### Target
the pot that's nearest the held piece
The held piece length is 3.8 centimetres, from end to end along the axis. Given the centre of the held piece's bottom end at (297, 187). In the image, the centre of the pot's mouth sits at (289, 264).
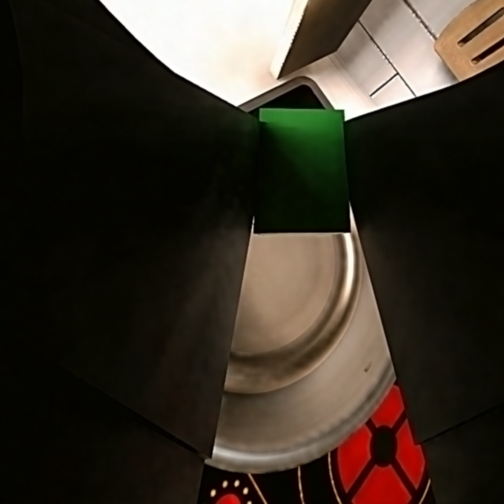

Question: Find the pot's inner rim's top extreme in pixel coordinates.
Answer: (264, 128)
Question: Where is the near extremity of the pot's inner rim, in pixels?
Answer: (121, 311)
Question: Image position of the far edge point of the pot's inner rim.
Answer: (406, 231)
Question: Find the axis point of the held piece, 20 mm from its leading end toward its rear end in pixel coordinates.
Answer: (299, 178)
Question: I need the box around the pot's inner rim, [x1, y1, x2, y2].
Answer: [123, 128, 413, 460]
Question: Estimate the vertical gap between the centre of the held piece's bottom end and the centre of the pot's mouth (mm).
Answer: 10.1
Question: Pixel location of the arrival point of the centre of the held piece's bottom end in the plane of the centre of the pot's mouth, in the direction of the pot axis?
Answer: (291, 191)
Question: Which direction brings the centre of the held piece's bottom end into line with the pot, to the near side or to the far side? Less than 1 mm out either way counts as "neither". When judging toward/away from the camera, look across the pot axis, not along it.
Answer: near side
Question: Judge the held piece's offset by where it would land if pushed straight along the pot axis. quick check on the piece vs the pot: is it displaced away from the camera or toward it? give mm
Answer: away from the camera, 6.6 mm
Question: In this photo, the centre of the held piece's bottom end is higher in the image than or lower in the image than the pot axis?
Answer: higher
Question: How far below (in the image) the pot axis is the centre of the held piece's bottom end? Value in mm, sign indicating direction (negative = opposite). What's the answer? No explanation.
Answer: -27.9
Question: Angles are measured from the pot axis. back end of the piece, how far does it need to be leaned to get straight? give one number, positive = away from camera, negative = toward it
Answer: +14.5°
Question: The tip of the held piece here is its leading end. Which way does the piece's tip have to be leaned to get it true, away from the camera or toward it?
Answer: Toward
